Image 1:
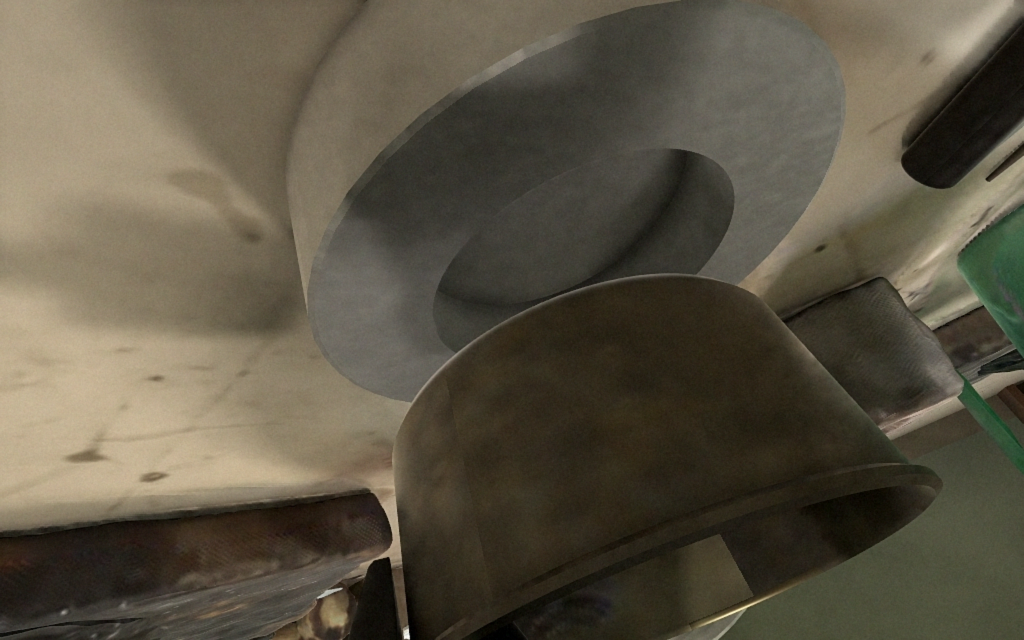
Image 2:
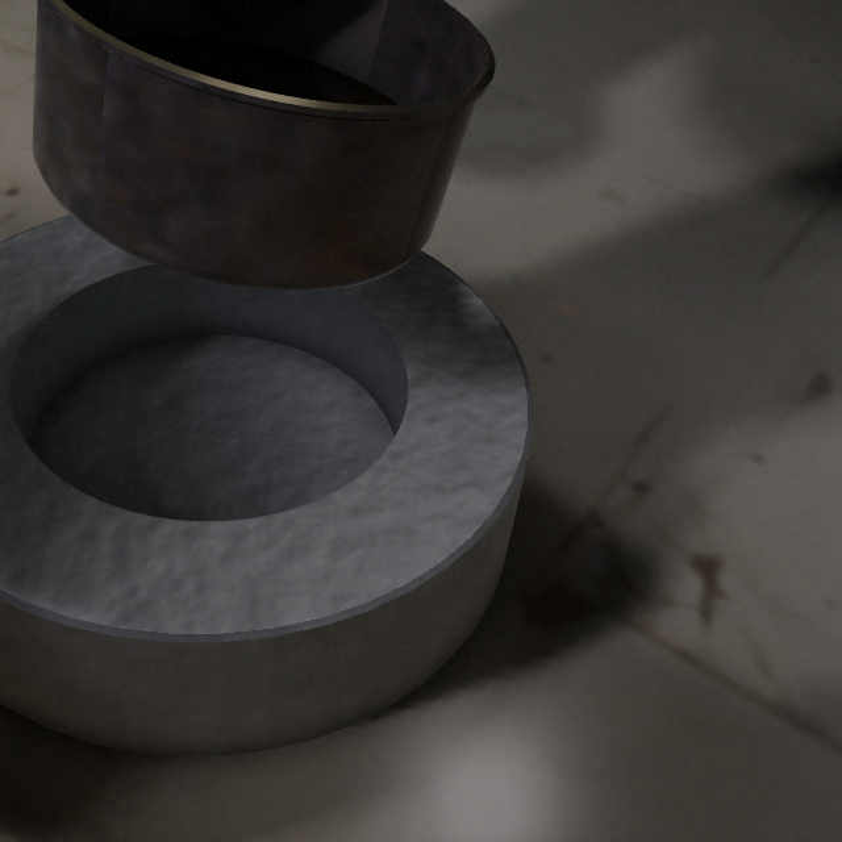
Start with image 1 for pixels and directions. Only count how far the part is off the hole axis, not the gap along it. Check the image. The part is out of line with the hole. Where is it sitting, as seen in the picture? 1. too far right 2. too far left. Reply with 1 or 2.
2
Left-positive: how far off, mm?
13.4 mm
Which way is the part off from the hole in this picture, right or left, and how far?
Left, 13.4 mm
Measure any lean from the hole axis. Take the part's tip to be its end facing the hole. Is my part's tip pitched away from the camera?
Yes.
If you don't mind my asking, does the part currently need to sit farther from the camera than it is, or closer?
farther
